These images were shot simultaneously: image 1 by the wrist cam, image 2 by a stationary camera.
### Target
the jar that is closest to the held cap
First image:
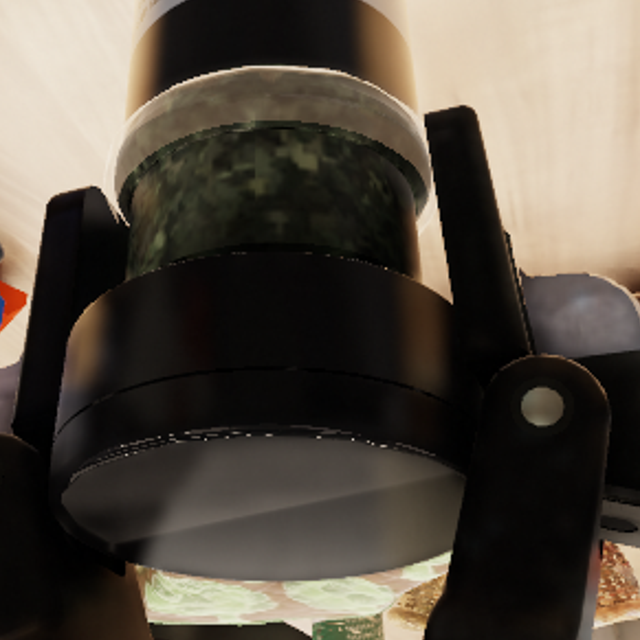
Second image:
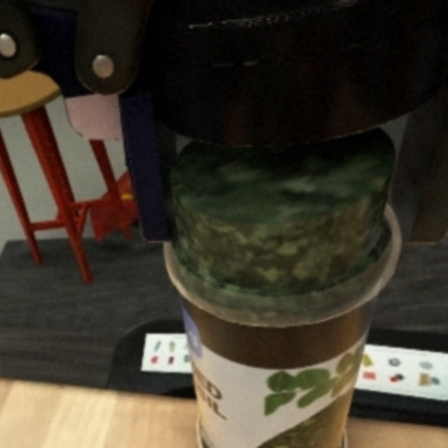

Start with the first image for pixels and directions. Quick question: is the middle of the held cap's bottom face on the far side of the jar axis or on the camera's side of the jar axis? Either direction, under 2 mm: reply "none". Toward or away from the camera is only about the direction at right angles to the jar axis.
Camera's side

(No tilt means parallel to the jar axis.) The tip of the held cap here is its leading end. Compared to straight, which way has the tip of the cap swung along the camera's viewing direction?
Away from the camera
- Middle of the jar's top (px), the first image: [273, 320]
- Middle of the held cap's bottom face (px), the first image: [270, 366]
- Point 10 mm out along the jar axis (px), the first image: [274, 388]
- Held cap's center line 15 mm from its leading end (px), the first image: [271, 482]
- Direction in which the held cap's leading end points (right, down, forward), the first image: [0.01, -0.82, 0.57]
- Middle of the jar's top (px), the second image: [272, 159]
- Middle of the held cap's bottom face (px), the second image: [285, 87]
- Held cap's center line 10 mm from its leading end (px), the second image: [288, 33]
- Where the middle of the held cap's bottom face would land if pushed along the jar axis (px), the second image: [284, 136]
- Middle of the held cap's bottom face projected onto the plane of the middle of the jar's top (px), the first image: [269, 291]
